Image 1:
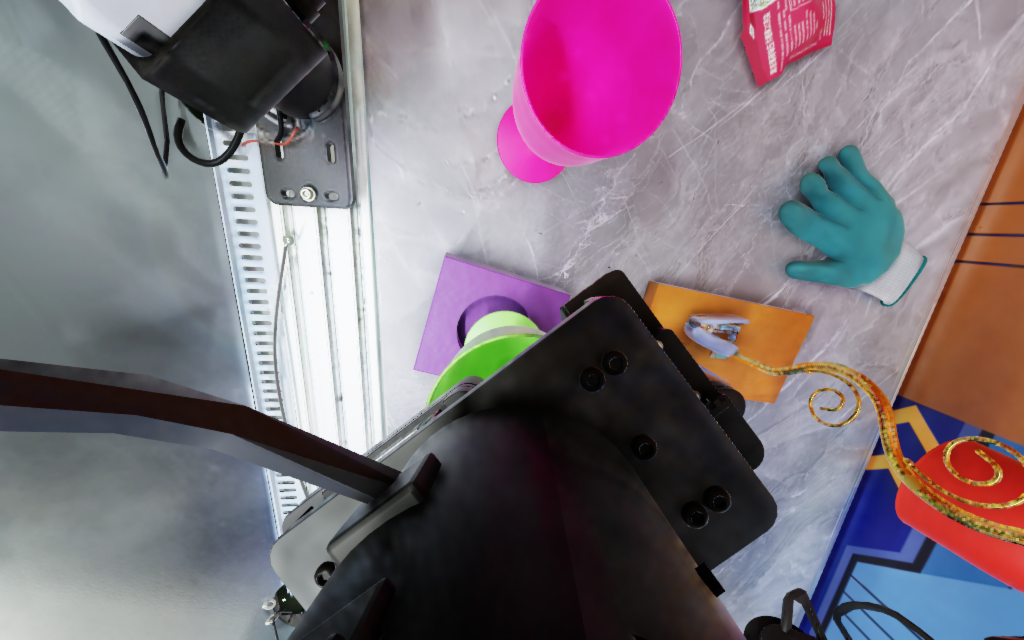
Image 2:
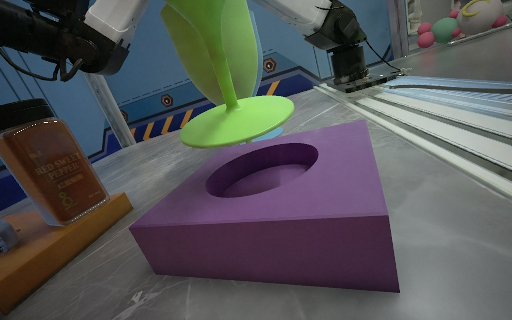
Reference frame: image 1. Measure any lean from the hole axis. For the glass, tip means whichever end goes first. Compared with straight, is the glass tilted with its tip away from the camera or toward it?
It's tilted with its tip away from the camera.

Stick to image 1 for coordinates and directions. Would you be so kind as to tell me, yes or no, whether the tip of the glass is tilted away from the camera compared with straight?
Yes

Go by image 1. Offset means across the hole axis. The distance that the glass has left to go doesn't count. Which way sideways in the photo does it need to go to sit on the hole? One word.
left

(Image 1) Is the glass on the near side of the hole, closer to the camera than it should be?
No
